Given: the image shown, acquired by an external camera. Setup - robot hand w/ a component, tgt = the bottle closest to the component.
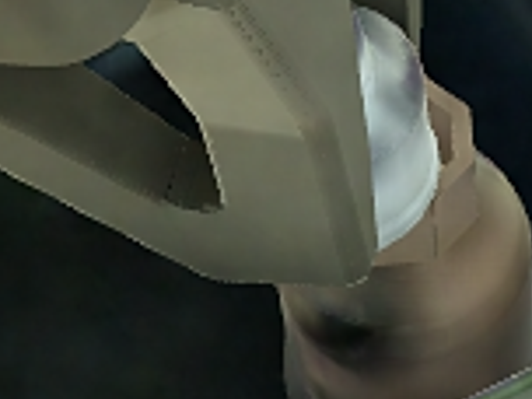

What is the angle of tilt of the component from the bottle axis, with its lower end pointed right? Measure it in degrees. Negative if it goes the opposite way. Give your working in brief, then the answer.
Lower end at [328, 173]
10 mm back along its center line: [322, 102]
If it were straight, that would be at [323, 101]
The difference has a component of 0.2 px left
At about 13.18 px/mm, that's 0.2 / 13.18 = 0.0 mm
Its tail end leans asin(0.0 / 10) = 0° that way
Final answer: 0
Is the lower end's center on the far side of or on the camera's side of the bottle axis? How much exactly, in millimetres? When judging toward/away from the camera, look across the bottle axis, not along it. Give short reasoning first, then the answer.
Lower end at [328, 173], bottle at [395, 140]
Gap along the axis ≈ 2.2 mm
Pushed straight on, it lands at [329, 189]
Its miss has a component of 44.6 px towards the camera
Scale that way ≈ 10.85 px/mm
Offset = 44.6 / 10.85 = 4.1 mm
Final answer: camera's side, 4.1 mm
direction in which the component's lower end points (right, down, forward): [0.05, 0.54, 0.84]
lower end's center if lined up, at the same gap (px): [394, 124]
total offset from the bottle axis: 6.7 mm
